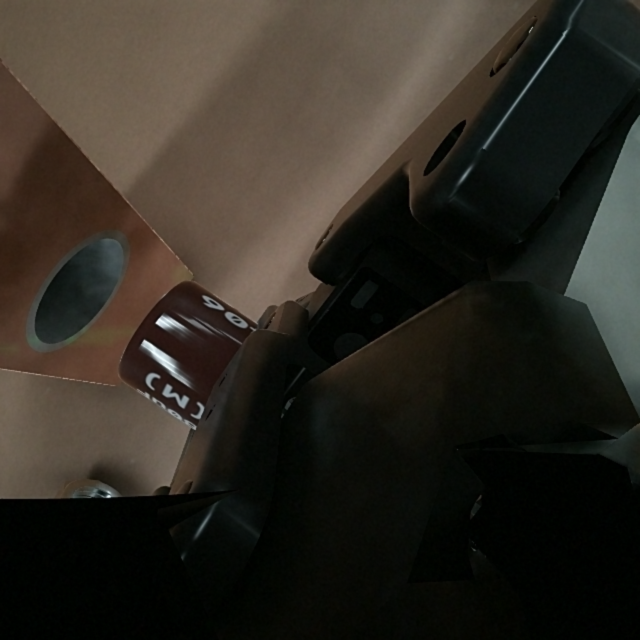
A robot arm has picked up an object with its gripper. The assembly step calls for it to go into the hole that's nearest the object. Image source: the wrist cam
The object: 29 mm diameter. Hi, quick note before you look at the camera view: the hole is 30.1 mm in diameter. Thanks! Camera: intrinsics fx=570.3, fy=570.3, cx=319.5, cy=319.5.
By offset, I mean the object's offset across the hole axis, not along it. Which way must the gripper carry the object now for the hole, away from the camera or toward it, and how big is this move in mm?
Away from the camera, 2.1 mm.
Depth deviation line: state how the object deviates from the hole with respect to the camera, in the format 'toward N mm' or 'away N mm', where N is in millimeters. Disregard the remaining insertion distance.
toward 2.1 mm
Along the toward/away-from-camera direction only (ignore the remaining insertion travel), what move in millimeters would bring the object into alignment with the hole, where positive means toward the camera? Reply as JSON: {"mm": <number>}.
{"mm": -2.1}
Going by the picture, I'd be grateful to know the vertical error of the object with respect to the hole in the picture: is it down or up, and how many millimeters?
Up, 2.2 mm
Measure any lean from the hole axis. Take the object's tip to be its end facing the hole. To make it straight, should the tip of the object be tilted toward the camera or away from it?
The tip should be tilted 5° away from the camera.
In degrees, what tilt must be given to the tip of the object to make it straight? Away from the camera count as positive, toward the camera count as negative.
+5°
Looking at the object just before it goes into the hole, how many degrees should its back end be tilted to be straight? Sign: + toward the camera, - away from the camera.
+5°
